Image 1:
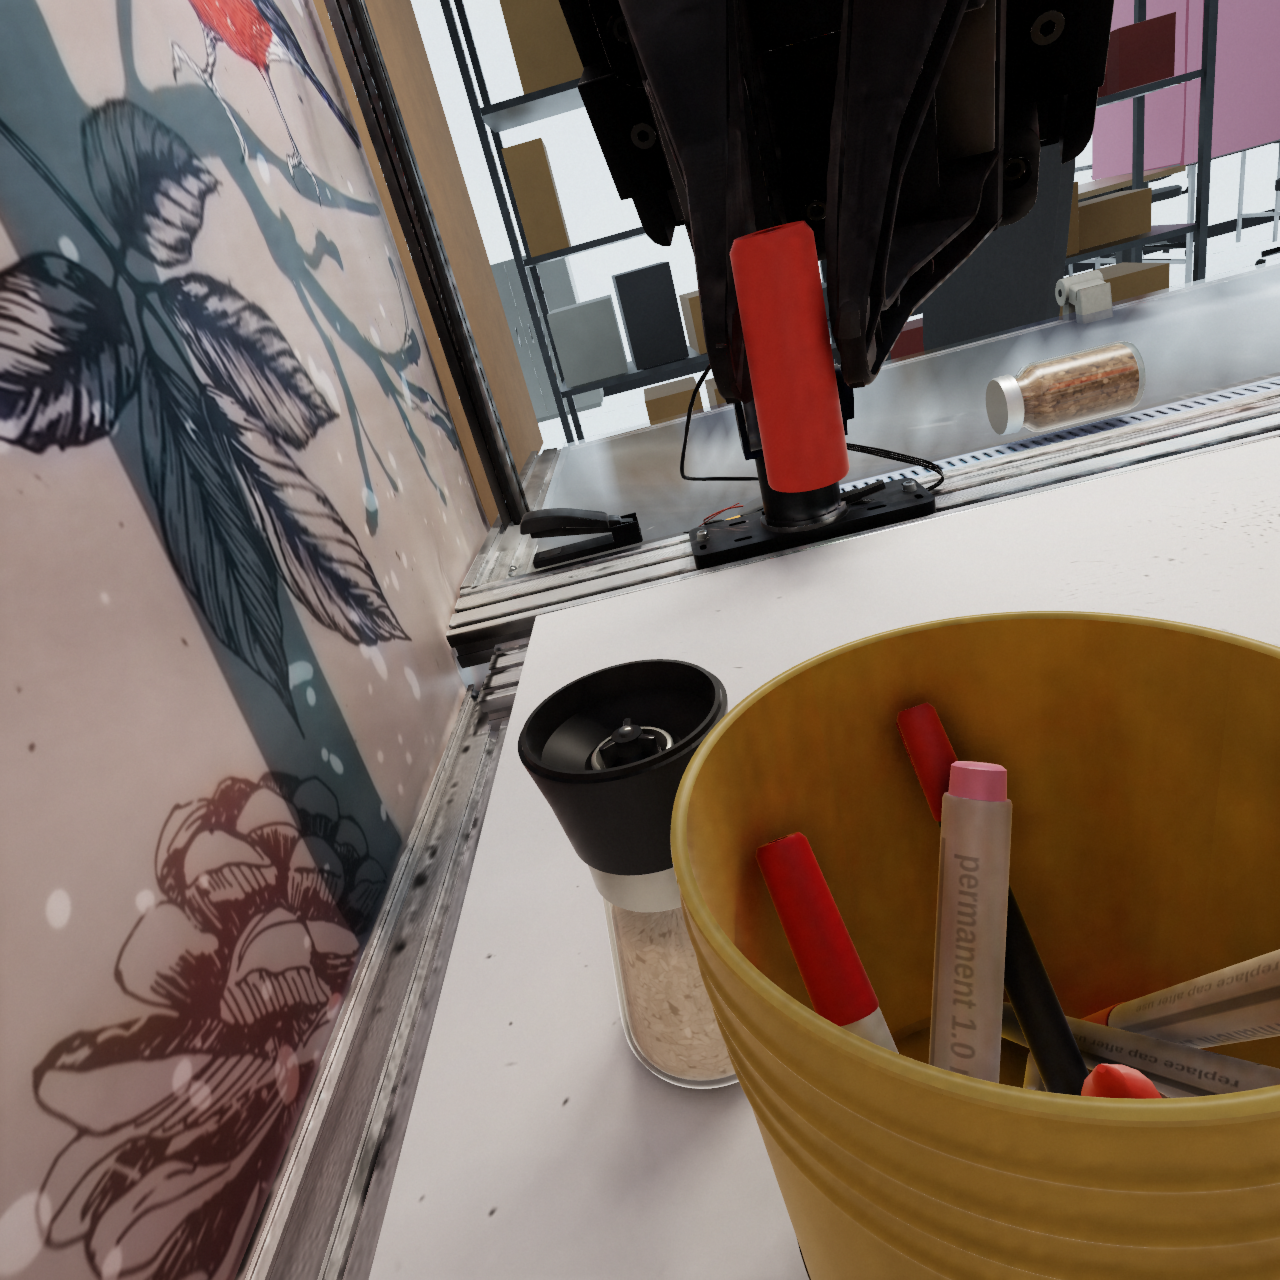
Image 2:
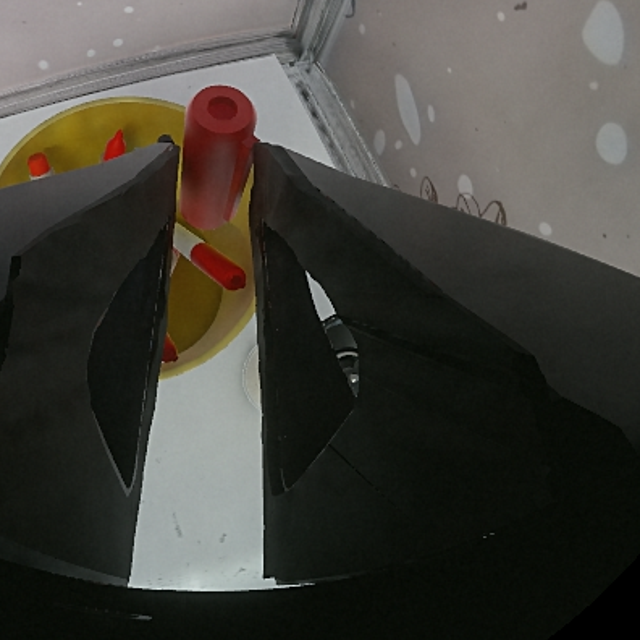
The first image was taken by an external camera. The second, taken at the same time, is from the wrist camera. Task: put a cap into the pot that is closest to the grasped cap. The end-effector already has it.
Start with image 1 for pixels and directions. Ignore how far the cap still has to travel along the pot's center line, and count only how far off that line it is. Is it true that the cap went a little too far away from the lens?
Yes
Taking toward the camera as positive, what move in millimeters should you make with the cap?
14.7 mm
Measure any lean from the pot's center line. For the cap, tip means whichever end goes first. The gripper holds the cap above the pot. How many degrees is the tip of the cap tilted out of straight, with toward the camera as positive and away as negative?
-3°
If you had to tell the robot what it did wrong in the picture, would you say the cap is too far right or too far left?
I'd say it's too far left.
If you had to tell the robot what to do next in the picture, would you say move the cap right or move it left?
I'd say move it right.
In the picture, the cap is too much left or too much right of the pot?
Too much left
